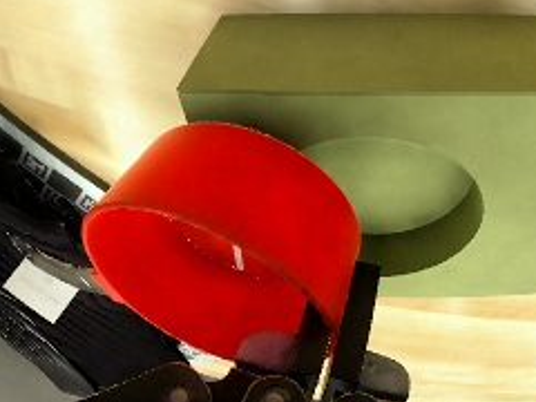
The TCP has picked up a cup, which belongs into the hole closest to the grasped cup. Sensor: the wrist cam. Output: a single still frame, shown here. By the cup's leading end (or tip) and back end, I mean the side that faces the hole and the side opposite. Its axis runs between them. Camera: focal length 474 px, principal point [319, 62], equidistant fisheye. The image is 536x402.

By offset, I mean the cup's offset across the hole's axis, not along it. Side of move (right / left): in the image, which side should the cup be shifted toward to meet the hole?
Right

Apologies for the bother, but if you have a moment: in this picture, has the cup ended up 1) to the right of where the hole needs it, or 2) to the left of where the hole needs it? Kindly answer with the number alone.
2

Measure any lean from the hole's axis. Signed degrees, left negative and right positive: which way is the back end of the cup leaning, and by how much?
-9°

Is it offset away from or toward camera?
Toward

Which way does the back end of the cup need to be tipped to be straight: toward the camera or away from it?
The back end needs to be tipped away from the camera.

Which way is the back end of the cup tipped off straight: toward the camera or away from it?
The back end is tipped toward the camera.
